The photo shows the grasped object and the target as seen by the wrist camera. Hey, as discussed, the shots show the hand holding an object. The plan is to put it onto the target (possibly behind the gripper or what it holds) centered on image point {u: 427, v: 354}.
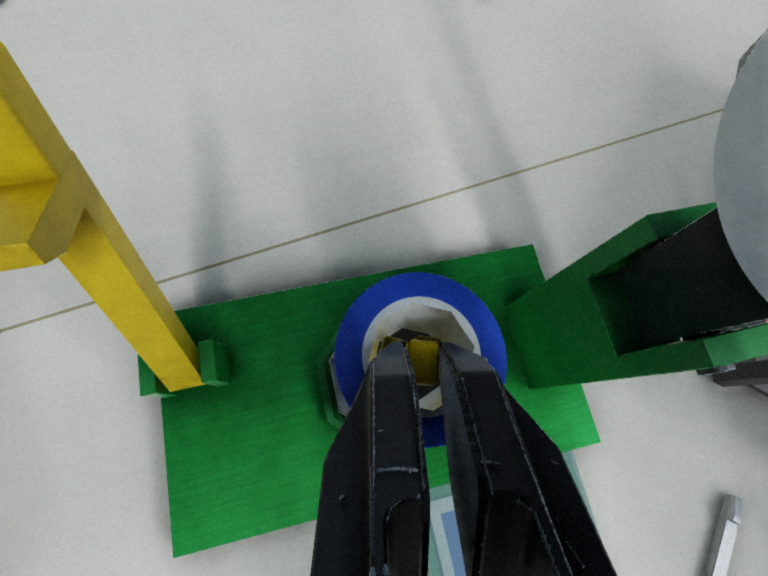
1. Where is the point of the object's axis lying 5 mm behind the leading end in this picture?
(422, 362)
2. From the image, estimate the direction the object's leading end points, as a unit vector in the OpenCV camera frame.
[0.01, 0.26, 0.97]
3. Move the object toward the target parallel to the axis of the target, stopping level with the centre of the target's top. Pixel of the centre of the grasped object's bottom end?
(415, 367)
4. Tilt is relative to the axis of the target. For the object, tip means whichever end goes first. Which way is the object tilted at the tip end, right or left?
Right
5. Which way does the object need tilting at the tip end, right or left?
Left
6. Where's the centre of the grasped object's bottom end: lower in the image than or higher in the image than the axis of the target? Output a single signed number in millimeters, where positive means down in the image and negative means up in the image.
4
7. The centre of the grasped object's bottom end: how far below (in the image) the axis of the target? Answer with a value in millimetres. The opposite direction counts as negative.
4
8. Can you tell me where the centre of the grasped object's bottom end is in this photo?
(420, 364)
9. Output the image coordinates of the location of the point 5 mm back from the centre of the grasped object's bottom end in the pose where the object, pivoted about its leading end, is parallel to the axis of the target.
(424, 362)
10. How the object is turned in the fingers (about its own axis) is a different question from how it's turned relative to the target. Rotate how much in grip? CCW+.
+6°
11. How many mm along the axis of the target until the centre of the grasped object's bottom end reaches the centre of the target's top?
Can't tell exactly from nearly end-on: probably 3 to 17 mm. A look from the side would settle it.
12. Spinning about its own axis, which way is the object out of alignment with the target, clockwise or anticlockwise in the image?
It's out anticlockwise.
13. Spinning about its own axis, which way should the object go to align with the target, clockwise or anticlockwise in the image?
It should go clockwise.
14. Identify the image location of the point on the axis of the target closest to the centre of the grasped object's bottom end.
(433, 350)
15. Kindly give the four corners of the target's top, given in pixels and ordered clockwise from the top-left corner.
(416, 333), (442, 337), (439, 375), (411, 371)
